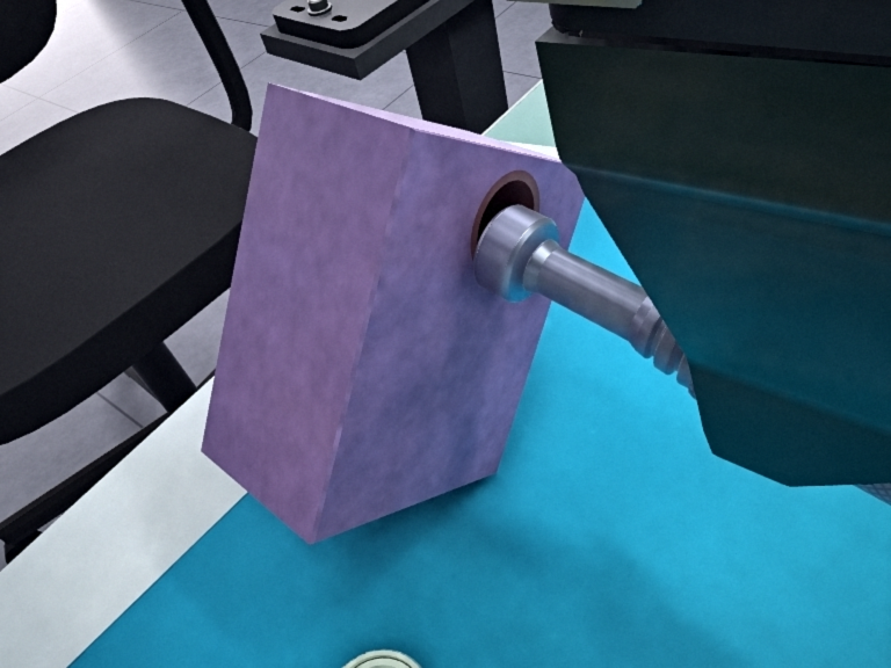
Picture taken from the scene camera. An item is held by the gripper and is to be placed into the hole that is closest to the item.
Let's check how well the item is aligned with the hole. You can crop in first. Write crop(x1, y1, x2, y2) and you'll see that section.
crop(360, 80, 720, 440)
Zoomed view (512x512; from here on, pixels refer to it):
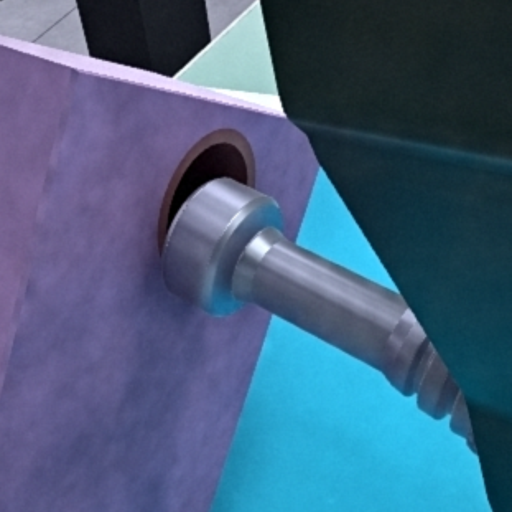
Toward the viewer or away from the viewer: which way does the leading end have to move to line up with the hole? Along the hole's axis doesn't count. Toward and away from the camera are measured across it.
away
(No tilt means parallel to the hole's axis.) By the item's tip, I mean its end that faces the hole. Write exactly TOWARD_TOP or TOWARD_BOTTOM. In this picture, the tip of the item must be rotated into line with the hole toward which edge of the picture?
TOWARD_BOTTOM
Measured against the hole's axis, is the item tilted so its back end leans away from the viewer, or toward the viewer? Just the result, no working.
away
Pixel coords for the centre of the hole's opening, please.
(208, 206)
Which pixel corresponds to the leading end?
(197, 235)
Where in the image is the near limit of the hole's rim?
(174, 191)
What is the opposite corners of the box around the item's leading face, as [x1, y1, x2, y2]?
[157, 174, 235, 293]
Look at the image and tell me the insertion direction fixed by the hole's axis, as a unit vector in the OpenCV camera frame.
[-0.74, -0.38, 0.56]
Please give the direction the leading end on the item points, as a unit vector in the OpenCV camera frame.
[-0.76, -0.46, 0.47]
